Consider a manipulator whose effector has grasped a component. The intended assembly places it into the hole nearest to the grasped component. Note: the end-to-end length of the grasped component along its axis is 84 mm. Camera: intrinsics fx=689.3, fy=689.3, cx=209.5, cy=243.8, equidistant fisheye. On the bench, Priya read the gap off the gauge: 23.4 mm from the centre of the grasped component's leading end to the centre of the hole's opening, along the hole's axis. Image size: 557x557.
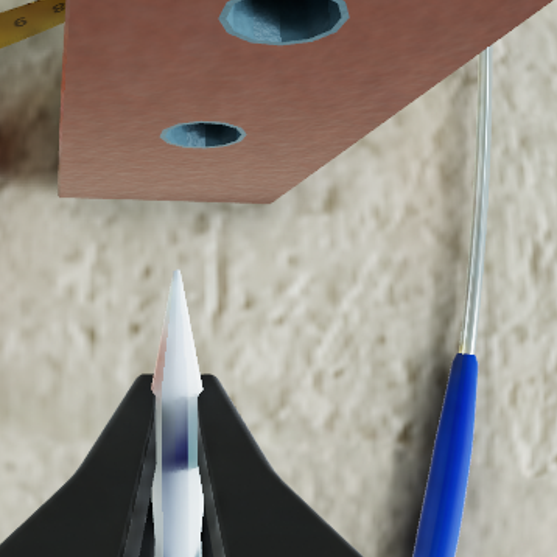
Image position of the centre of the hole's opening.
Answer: (203, 135)

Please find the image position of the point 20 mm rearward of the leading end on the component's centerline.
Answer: (177, 405)

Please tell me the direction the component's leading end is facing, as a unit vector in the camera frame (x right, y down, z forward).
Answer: [-0.01, -0.99, 0.16]

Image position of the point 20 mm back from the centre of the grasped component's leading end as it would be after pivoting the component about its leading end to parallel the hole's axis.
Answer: (178, 405)

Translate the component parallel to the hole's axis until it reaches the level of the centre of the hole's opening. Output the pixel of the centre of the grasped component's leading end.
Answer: (175, 121)

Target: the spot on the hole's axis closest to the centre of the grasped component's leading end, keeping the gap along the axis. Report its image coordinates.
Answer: (205, 275)

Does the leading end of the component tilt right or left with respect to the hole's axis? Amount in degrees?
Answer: 1° right

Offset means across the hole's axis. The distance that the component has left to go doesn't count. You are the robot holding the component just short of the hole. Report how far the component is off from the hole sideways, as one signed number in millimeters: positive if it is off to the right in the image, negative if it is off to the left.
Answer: -4 mm

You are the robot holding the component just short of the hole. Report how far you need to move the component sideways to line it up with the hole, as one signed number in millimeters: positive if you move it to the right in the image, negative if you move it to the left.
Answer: +4 mm

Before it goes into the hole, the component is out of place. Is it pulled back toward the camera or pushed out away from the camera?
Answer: Pulled back

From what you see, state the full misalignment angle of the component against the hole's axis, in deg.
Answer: 1
